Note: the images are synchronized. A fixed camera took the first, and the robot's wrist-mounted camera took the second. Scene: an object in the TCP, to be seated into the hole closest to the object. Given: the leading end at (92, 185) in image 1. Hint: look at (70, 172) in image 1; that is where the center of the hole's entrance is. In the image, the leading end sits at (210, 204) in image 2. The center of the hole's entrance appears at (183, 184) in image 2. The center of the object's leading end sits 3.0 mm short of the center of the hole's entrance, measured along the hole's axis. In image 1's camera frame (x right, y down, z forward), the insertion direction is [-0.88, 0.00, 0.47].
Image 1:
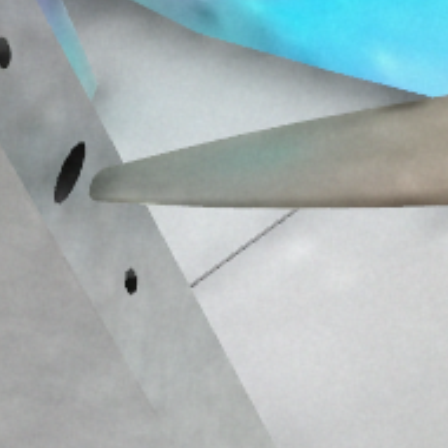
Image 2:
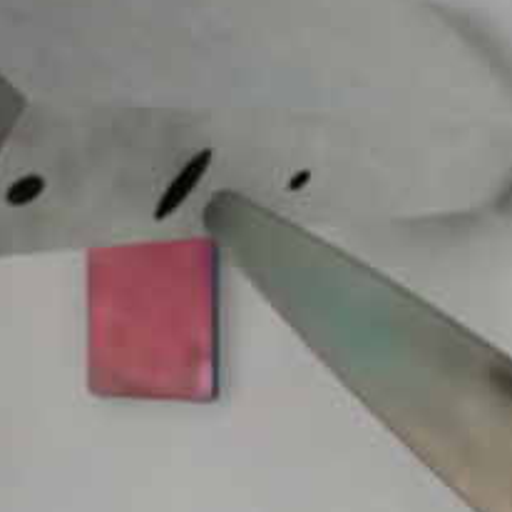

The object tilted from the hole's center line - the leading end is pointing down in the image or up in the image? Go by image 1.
Down

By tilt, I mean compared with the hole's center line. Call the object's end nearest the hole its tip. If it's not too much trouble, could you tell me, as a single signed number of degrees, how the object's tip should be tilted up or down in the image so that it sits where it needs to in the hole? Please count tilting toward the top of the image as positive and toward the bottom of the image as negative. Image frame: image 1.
+2.1°

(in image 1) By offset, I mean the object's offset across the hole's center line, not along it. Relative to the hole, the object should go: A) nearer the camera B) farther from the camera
A

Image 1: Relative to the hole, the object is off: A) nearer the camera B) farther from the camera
B

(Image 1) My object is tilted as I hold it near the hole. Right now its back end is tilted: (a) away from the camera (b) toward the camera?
a

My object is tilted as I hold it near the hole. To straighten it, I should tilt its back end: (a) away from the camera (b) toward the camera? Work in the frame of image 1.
b
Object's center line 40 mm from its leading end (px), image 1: (353, 159)
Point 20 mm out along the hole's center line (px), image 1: (191, 165)
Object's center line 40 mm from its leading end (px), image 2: (445, 395)
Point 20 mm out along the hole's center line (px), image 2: (294, 294)
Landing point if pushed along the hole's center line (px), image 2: (193, 187)
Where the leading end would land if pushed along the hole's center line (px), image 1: (74, 186)

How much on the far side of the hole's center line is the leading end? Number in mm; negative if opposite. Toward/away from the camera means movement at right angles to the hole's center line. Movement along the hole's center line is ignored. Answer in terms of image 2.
2

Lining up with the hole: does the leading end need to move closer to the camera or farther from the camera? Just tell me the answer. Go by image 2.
Closer
